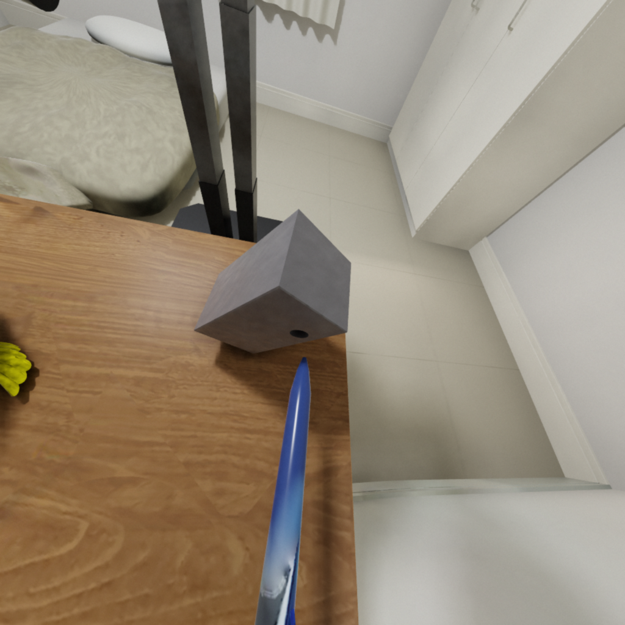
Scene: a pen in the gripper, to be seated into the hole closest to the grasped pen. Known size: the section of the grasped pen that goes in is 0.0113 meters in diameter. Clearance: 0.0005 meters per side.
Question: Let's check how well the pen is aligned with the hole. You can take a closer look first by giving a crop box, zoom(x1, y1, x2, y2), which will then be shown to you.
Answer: zoom(230, 300, 370, 440)
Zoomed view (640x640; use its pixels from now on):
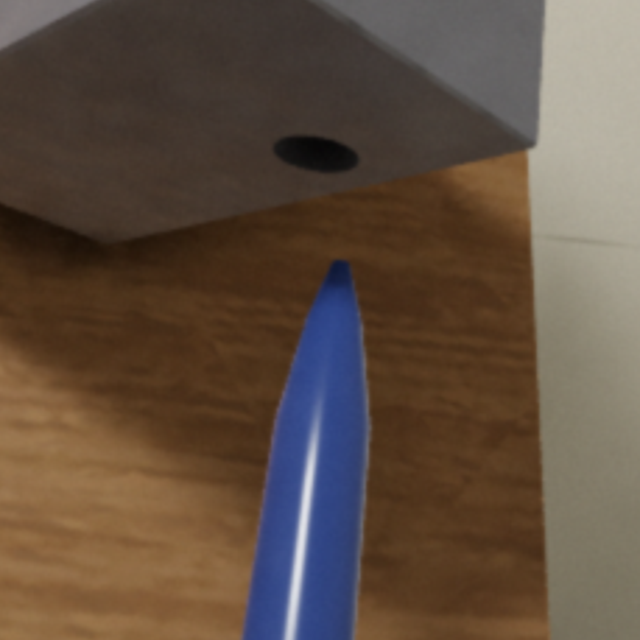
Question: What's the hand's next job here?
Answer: Tilt the pen's rear end 11° to the far side, pivoting on its leading end. Move the pen 5.7 mm left and 3.2 mm to the far side. Then push it straight in.
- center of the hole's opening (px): x=316, y=154
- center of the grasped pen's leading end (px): x=340, y=264
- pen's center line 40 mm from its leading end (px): x=301, y=610
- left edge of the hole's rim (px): x=272, y=147
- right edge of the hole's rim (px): x=359, y=161
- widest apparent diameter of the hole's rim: 88 px
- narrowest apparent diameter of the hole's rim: 34 px
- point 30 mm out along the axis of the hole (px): x=277, y=371
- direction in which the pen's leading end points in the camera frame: [0.08, -0.76, 0.65]
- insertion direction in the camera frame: [0.13, -0.86, 0.49]
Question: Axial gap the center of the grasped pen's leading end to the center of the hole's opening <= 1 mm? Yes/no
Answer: no
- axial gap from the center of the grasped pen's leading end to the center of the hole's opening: 16.0 mm
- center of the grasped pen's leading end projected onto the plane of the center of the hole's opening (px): x=357, y=152
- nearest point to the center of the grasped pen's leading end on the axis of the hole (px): x=296, y=264
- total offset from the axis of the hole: 6.5 mm
